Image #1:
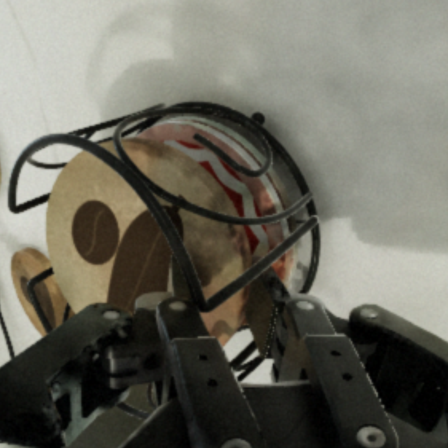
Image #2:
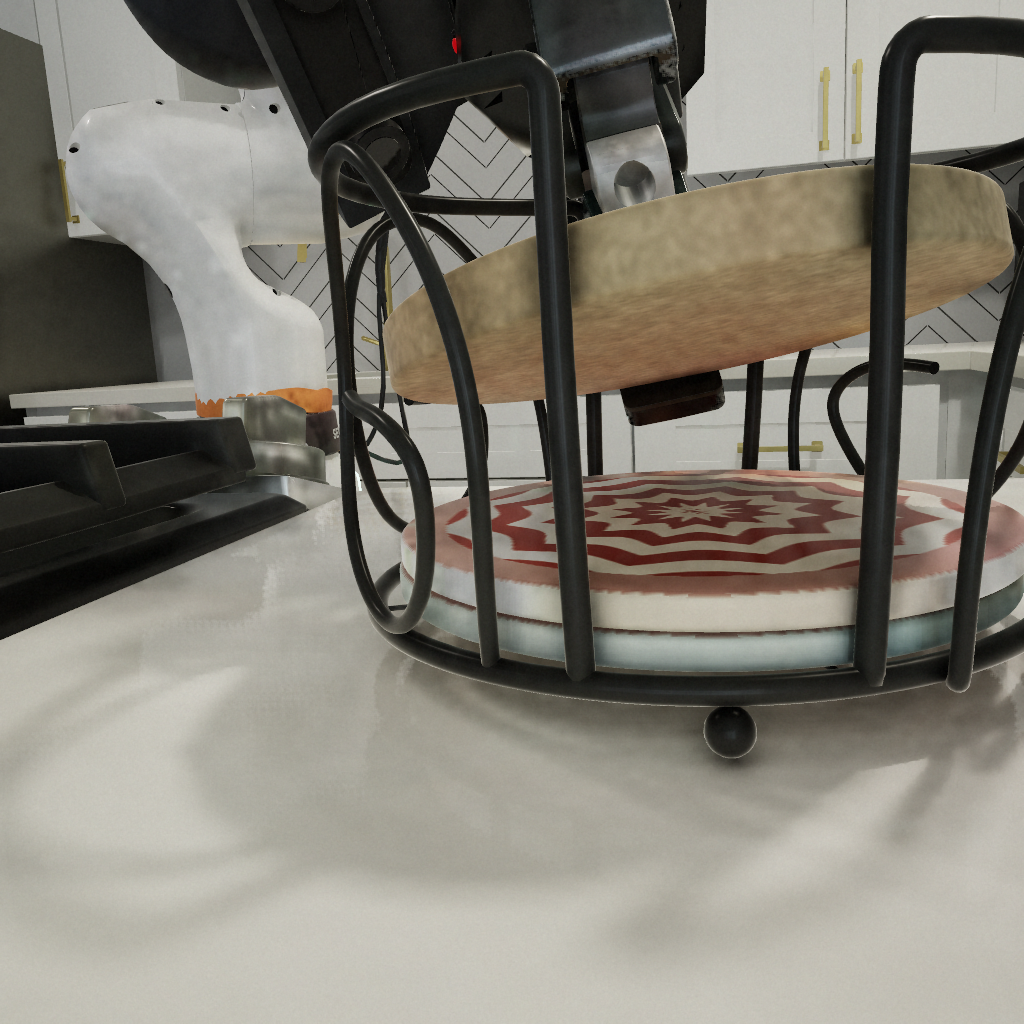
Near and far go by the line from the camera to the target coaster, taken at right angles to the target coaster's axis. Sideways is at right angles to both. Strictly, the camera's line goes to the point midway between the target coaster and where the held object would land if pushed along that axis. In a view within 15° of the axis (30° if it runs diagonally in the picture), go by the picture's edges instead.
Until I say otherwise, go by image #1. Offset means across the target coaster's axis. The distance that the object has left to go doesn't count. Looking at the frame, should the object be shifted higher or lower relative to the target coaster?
Lower
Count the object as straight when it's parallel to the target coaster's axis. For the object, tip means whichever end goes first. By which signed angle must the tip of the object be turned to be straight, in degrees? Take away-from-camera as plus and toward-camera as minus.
-13°
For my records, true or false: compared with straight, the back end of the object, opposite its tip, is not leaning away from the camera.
True
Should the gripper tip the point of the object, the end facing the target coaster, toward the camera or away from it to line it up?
Toward the camera
